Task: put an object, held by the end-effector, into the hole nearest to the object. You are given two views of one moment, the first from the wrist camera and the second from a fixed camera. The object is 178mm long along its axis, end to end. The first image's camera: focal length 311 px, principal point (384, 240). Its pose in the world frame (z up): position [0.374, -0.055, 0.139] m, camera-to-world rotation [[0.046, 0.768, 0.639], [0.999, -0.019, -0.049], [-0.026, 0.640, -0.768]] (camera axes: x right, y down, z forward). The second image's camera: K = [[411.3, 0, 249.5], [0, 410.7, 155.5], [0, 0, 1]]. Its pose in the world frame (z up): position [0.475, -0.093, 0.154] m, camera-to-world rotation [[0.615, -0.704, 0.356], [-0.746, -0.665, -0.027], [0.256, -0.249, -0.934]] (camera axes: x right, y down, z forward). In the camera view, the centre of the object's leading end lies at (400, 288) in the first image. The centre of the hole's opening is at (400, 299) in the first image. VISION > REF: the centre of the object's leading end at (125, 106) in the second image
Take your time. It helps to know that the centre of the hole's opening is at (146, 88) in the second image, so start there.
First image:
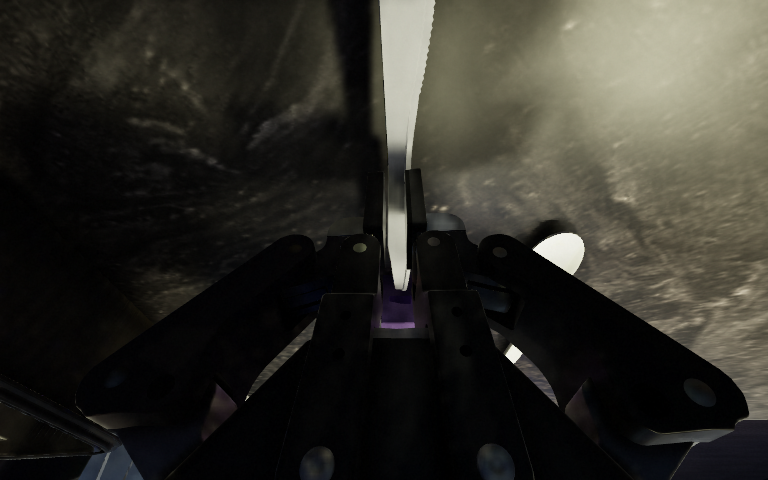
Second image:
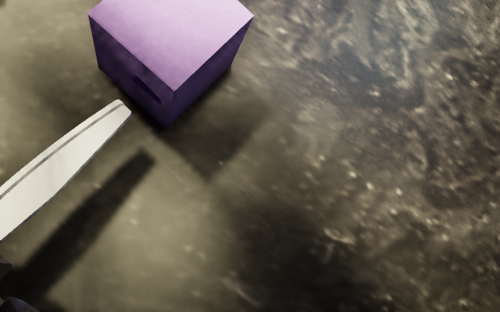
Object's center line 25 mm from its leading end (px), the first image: (400, 258)
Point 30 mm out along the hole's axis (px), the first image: (399, 263)
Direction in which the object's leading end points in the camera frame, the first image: [0.03, 0.73, 0.68]
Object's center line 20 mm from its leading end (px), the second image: (78, 147)
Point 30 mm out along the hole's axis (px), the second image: (79, 150)
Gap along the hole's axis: 9 mm
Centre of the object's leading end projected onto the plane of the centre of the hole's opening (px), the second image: (145, 88)
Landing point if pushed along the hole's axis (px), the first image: (401, 299)
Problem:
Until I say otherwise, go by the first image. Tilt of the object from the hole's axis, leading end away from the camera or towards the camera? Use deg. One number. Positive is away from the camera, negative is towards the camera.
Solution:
3
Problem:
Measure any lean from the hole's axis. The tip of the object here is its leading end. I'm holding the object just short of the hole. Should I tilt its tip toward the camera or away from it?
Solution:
Toward the camera.
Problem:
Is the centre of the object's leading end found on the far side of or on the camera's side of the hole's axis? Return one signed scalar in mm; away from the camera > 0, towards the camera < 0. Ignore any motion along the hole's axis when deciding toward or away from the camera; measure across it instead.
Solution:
0
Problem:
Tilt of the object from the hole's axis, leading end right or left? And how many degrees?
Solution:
1 degree left
